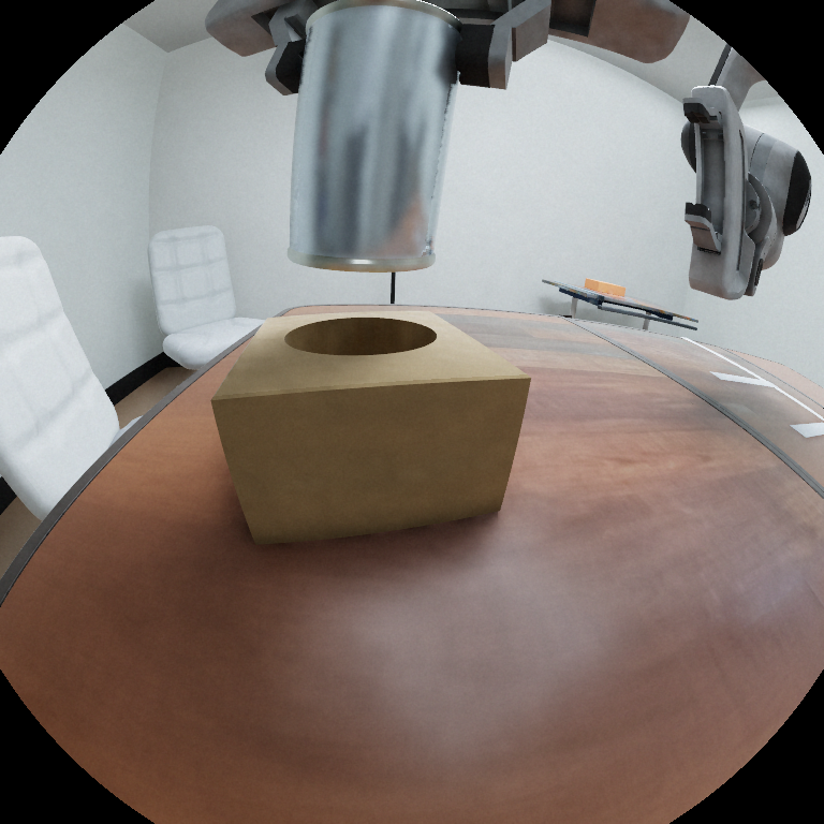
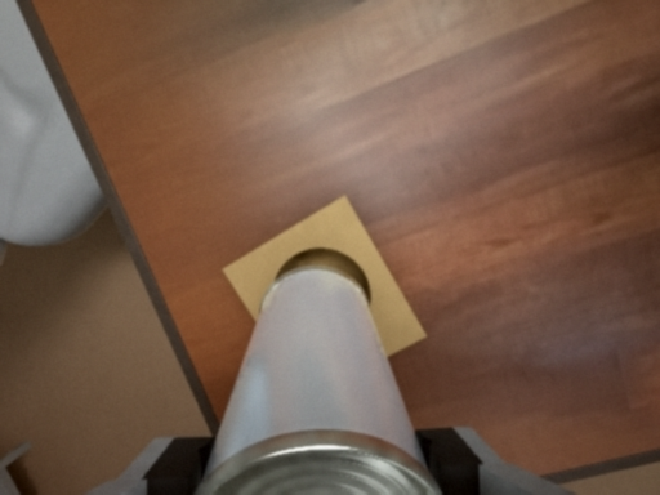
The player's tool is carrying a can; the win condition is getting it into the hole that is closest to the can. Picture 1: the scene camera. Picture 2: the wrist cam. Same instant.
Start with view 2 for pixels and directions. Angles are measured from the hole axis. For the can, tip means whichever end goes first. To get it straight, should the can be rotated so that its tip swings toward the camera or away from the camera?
Away from the camera
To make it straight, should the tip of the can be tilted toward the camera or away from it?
The tip should be tilted 6° away from the camera.
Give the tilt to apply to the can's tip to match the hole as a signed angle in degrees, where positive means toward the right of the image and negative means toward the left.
+9°
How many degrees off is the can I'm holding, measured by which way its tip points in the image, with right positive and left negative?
-9°
